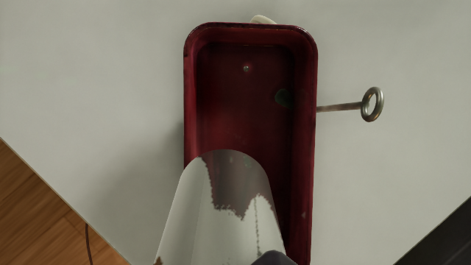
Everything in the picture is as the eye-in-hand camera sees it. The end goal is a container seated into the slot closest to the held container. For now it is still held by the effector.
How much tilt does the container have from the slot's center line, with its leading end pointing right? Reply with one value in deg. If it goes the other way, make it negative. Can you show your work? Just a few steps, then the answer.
Leading end at x=224, y=190
30 mm back along its center line: x=222, y=249
If it were straight, that would be at x=229, y=223
The difference has a component of 7.5 px left
At about 3.95 px/mm, that's 7.5 / 3.95 = 1.9 mm
Its rear end leans asin(1.9 / 30) = 4° that way, so its leading end points right
=> +4

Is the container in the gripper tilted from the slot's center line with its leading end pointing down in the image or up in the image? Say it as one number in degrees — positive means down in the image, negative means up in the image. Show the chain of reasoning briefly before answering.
Leading end at x=224, y=190
30 mm back along its center line: x=222, y=249
If it were straight, that would be at x=229, y=223
The difference has a component of 28.1 px down in the image
At about 3.81 px/mm, that's 28.1 / 3.81 = 7.4 mm
Its rear end leans asin(7.4 / 30) = 14° that way, so its leading end points up in the image
=> -14

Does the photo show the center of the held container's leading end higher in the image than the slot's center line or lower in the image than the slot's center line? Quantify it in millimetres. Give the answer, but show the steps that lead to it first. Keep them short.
Leading end at x=224, y=190, slot at x=250, y=162
Gap along the axis ≈ 9.3 mm
Pushed straight in, it lands at x=223, y=183
Its miss has a component of 20.8 px down in the image
Scale that way ≈ 2.64 px/mm
Offset = 20.8 / 2.64 = 7.9 mm
=> Lower, 7.9 mm

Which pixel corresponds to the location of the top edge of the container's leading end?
x=223, y=148

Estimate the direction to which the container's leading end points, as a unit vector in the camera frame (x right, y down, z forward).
[-0.02, -0.34, 0.94]

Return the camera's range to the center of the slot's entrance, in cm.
12.0 cm

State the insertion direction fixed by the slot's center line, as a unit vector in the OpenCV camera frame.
[-0.08, -0.10, 0.99]
